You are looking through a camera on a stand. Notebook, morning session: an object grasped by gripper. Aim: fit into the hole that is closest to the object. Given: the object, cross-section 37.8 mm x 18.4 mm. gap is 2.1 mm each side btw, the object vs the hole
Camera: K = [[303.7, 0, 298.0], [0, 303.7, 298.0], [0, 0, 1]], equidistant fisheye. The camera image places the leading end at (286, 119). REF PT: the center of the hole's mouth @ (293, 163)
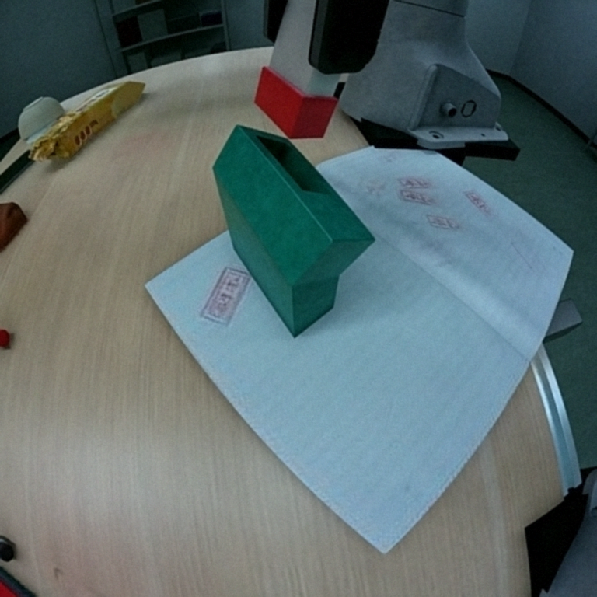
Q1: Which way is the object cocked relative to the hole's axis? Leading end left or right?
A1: right
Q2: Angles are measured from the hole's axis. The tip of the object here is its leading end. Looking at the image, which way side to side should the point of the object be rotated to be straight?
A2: Left
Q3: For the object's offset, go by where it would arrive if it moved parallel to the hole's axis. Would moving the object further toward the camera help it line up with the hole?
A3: Yes
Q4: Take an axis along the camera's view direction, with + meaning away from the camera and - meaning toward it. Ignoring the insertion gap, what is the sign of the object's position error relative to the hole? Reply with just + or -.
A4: +
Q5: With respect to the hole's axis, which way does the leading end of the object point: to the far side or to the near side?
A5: far side
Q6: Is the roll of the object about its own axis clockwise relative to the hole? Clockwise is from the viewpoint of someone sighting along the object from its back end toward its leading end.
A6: yes
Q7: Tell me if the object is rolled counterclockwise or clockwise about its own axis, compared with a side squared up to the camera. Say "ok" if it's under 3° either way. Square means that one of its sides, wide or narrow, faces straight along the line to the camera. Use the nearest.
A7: counterclockwise
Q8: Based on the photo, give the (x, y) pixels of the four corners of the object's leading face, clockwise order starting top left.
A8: (253, 102), (285, 102), (323, 138), (289, 140)
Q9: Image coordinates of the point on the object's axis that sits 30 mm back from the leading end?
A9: (304, 62)
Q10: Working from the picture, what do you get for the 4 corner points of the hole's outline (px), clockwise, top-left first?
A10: (255, 135), (286, 143), (332, 195), (302, 190)
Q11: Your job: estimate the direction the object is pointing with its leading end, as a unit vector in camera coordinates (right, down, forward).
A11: [-0.27, 0.50, 0.82]
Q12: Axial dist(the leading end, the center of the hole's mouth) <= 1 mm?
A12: no
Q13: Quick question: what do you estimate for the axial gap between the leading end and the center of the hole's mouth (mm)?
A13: 15 mm
